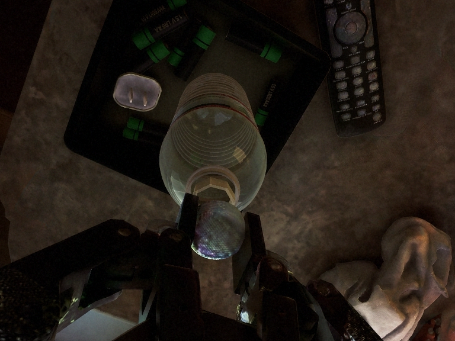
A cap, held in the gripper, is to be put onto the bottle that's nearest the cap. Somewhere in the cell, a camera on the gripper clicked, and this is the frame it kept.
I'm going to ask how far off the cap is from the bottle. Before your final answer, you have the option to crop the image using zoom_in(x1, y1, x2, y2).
zoom_in(150, 160, 250, 260)
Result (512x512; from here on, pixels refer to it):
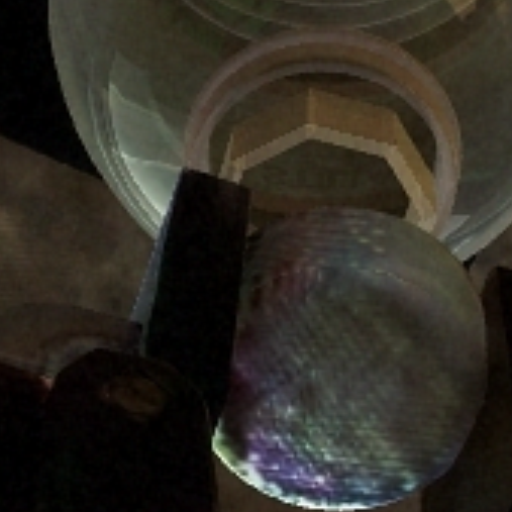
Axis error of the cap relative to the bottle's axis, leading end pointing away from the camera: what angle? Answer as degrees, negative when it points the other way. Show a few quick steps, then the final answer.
If it were straight, the cap would be seen about 32° from end-on
It's seen about 33° from end-on
Its tail end leans 33 - 32 = 1° away from the camera, so its leading end points toward the camera
Answer: -1
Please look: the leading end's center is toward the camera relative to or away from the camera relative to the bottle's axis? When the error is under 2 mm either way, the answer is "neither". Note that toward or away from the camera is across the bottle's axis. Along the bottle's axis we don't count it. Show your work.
Leading end at (341, 331), bottle at (321, 226)
Gap along the axis ≈ 5.1 mm
Pushed straight on, it lands at (341, 302)
Its miss has a component of 75.7 px away from the camera
Scale that way ≈ 9.16 px/mm
Offset = 75.7 / 9.16 = 8.3 mm
Answer: Away
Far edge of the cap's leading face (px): (340, 450)
